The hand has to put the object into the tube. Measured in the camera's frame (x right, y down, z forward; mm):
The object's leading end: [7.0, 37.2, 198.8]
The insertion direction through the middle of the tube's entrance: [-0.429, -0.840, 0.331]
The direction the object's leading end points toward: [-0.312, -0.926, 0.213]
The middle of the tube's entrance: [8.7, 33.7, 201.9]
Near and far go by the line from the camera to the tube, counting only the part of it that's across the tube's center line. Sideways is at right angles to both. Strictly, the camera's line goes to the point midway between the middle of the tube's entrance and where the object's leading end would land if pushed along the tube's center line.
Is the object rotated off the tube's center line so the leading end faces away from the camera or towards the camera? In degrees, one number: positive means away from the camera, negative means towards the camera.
-7
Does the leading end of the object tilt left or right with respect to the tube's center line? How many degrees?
Right, 8 degrees
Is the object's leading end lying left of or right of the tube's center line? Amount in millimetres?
Left, 3.1 mm
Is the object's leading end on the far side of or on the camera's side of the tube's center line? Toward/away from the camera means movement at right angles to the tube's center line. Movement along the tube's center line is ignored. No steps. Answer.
Camera's side
